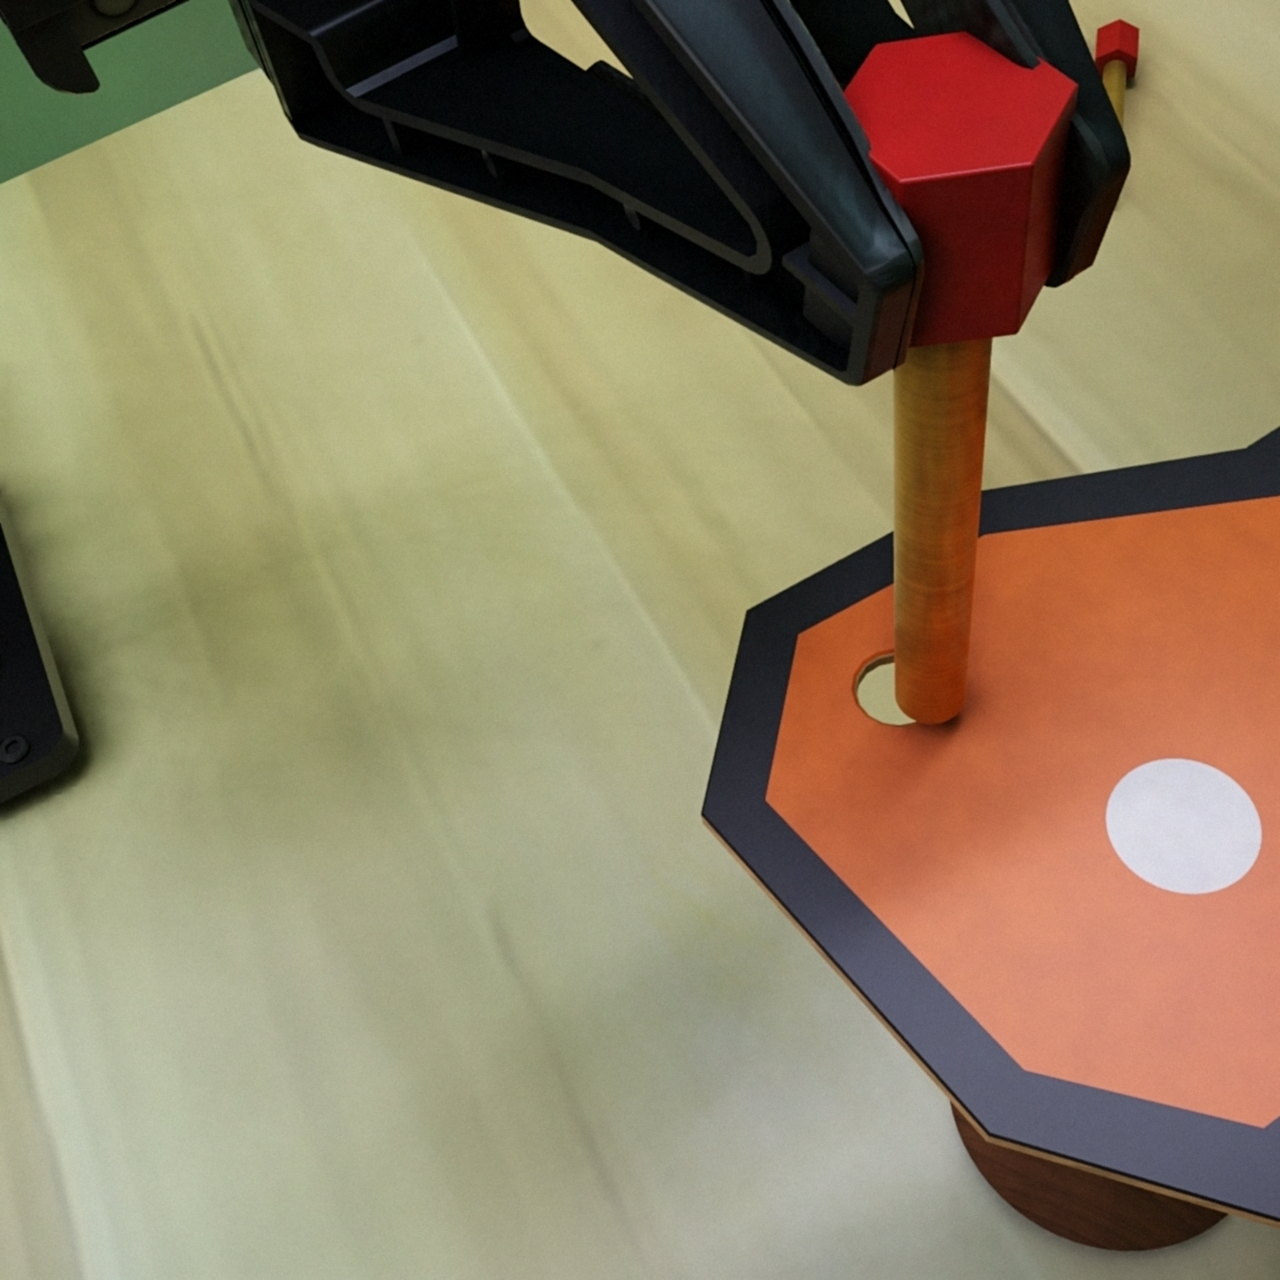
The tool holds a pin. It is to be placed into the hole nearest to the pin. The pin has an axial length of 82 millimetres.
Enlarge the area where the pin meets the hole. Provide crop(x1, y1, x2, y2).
crop(730, 470, 1070, 810)
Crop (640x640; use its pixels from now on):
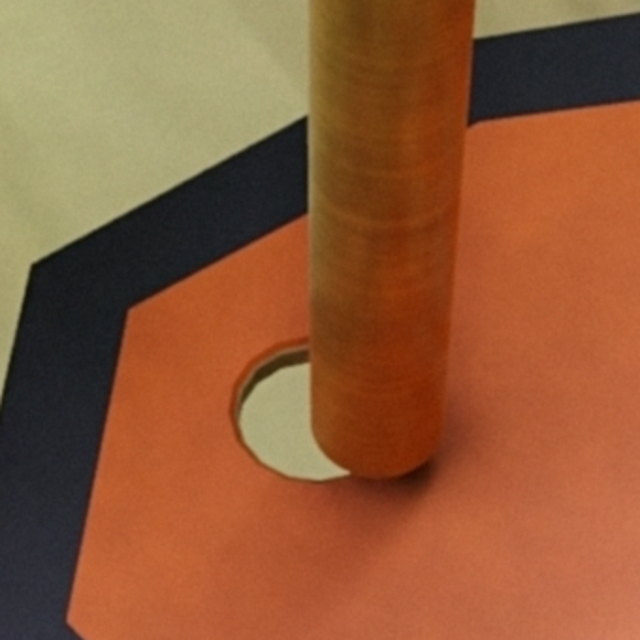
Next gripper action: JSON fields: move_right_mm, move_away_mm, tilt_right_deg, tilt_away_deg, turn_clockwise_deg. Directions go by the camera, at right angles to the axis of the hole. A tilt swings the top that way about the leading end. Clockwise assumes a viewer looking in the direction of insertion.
{"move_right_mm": -3.8, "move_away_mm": 3.0, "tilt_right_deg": 0, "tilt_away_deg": 0, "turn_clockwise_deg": 0}
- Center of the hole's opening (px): (315, 408)
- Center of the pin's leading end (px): (376, 432)
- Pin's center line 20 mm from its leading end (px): (382, 251)
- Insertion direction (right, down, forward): [0.14, 0.53, 0.83]
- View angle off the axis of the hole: 30 degrees
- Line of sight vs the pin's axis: 30 degrees
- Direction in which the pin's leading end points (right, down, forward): [0.15, 0.53, 0.83]
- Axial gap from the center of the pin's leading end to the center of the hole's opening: 0.2 cm
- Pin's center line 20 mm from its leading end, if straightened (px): (385, 252)
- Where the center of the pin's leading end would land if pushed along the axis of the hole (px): (375, 451)
